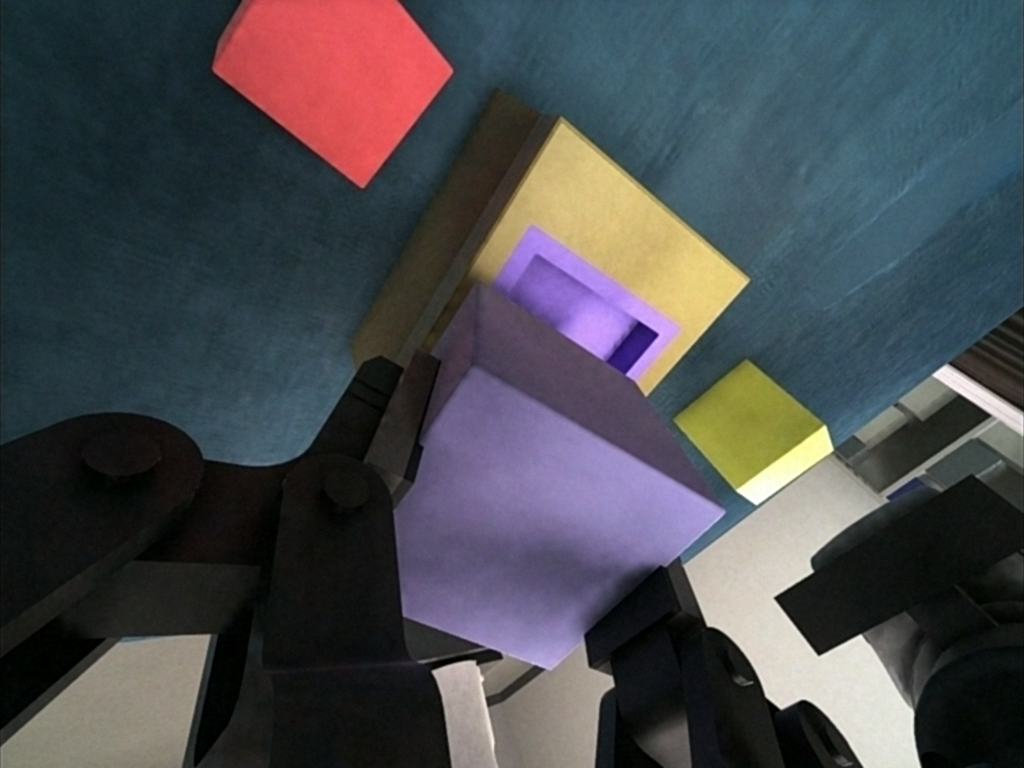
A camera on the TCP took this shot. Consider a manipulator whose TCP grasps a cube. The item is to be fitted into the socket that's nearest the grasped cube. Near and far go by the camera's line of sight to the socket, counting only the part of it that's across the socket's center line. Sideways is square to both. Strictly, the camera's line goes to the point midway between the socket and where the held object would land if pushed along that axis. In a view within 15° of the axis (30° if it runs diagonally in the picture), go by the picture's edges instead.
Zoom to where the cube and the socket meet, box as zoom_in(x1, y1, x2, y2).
zoom_in(210, 100, 780, 670)
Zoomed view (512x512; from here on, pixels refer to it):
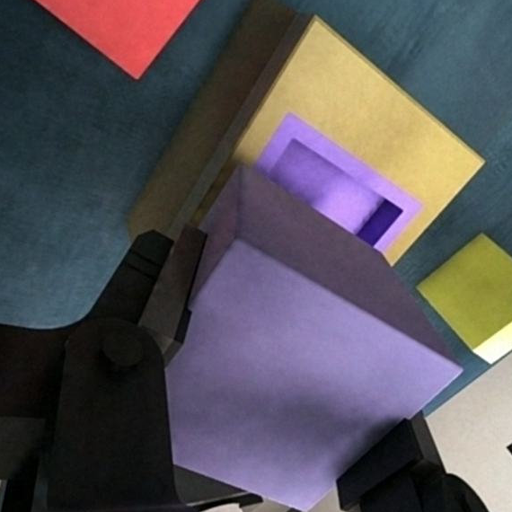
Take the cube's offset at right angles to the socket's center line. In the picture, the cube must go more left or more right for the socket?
More right
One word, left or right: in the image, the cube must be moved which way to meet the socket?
right
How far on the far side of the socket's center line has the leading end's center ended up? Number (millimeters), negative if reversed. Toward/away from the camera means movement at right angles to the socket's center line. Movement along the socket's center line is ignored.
-7
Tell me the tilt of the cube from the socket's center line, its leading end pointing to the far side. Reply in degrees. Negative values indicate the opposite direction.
9
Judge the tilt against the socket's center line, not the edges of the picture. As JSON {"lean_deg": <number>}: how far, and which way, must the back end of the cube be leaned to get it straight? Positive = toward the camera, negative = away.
{"lean_deg": -9}
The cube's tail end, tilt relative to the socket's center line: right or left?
left
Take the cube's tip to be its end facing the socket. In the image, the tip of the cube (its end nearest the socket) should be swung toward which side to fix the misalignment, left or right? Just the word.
left
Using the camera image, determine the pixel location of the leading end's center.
(266, 275)
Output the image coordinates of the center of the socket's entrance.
(308, 236)
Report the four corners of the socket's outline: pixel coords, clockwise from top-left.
(292, 136), (404, 210), (319, 310), (208, 262)
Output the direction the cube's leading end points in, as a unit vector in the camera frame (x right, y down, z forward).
[-0.06, -0.44, 0.89]
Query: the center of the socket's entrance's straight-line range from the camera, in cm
13.9 cm
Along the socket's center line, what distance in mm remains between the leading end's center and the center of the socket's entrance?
20 mm
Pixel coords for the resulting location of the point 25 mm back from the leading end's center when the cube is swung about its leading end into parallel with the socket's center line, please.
(285, 332)
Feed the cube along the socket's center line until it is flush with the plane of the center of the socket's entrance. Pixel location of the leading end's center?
(256, 241)
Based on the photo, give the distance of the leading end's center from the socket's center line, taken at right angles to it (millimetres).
19 mm
